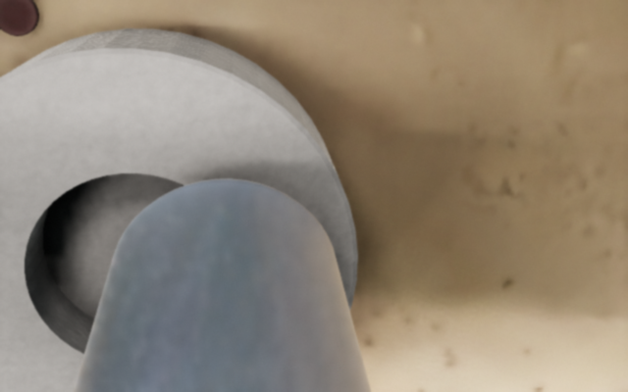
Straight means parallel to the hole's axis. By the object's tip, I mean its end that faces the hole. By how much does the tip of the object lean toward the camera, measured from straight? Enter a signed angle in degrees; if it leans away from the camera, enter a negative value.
5°

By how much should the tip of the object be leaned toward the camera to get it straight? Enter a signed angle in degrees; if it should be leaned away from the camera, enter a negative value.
-5°

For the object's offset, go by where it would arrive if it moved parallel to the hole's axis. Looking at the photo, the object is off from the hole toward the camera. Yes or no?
Yes

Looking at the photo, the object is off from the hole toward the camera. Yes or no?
Yes

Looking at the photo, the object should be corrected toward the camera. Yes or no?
No

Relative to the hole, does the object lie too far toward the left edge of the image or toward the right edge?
It lies too far toward the right edge.

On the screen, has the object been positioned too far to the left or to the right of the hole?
It has been positioned too far to the right.

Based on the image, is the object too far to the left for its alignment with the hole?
No
